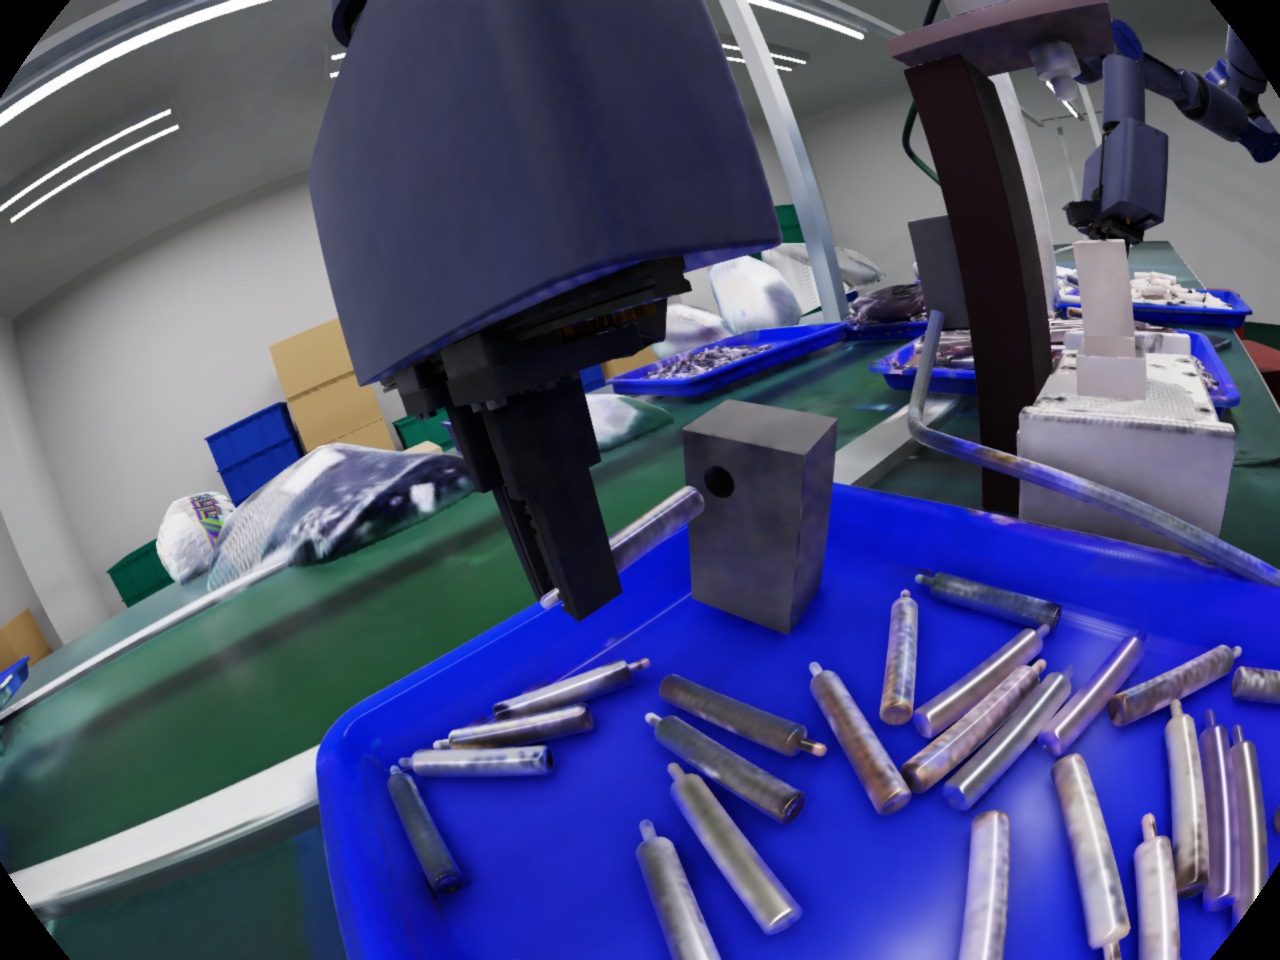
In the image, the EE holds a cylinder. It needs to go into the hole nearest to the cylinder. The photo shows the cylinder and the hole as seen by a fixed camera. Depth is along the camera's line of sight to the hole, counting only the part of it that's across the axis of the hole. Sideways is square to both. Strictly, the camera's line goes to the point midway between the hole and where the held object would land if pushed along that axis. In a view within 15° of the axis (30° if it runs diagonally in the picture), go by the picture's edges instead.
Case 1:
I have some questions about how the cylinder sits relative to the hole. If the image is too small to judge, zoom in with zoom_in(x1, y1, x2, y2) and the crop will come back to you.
zoom_in(610, 420, 770, 580)
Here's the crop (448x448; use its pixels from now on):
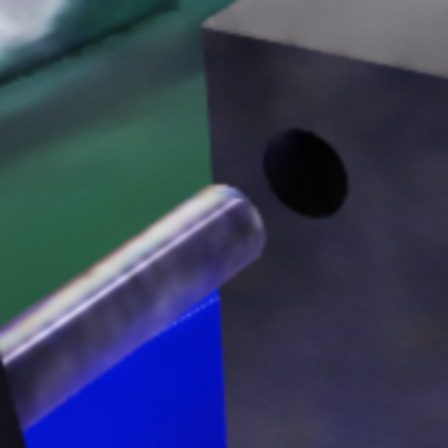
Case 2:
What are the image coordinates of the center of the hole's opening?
x=305, y=174
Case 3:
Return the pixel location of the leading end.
x=232, y=221
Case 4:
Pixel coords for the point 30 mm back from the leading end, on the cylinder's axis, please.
x=61, y=344
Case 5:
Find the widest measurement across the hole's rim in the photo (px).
99 px
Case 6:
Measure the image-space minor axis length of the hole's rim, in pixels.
74 px
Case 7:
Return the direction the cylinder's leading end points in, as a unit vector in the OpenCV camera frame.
[0.69, -0.43, 0.58]
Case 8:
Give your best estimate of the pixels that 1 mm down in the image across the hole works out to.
7.8
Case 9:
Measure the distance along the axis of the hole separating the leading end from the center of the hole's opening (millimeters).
14 mm
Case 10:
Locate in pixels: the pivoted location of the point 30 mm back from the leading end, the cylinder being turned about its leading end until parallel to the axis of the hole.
x=84, y=346
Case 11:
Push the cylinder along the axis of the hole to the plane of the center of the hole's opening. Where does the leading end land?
x=291, y=172
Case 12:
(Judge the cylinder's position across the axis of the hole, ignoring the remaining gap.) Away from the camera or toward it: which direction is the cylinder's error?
Away from the camera.
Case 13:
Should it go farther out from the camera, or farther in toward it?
Farther in toward the camera, 2 mm.
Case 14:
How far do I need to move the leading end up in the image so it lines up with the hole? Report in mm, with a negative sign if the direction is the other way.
-1
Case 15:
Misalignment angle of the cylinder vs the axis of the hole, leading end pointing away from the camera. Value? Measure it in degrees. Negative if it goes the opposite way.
-6
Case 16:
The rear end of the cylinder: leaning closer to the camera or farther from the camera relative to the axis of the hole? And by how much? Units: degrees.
farther, 6 degrees
